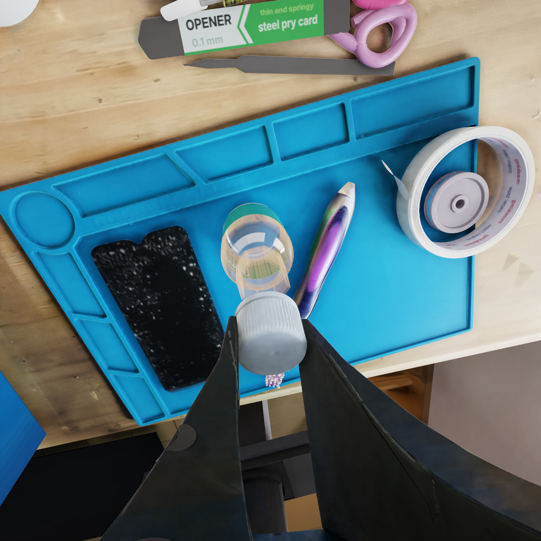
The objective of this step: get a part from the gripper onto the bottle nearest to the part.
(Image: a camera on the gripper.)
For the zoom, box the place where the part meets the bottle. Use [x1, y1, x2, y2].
[180, 230, 370, 420]
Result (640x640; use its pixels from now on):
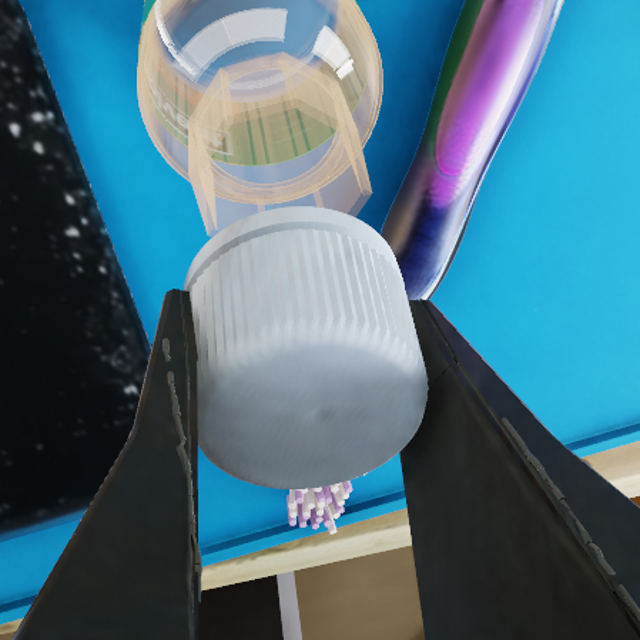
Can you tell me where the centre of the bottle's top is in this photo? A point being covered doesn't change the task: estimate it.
[281, 184]
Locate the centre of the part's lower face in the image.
[292, 291]
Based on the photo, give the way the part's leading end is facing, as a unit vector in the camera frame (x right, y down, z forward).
[-0.11, -0.56, 0.82]
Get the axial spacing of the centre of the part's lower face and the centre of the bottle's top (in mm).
4 mm
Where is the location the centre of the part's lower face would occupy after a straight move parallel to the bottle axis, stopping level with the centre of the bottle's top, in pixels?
[289, 277]
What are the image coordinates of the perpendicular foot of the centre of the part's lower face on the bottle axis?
[284, 196]
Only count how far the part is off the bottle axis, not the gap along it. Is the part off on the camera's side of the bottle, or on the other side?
the other side
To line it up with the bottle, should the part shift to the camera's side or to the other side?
the camera's side
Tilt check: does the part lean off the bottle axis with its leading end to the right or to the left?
right
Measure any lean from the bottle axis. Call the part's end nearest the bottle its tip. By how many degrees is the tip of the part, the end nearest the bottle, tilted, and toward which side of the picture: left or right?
1.9° to the right
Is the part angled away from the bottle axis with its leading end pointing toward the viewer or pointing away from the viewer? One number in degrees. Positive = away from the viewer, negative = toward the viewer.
-10.9
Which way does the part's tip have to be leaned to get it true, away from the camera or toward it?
Away
